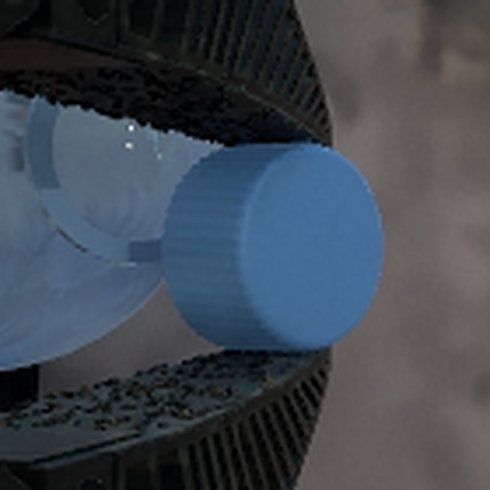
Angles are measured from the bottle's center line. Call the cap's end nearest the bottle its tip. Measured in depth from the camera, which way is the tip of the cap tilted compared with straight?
Toward the camera

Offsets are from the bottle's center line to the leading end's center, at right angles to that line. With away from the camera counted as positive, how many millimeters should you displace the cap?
-3 mm

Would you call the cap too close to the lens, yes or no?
No

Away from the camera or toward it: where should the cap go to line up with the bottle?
Toward it

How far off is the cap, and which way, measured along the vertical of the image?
16 mm toward the bottom

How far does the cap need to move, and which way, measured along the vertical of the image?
16 mm toward the top

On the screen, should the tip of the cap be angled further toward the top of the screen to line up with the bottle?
No

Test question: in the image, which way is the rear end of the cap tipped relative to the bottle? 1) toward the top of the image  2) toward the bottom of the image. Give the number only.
2

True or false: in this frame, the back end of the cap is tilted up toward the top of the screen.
False
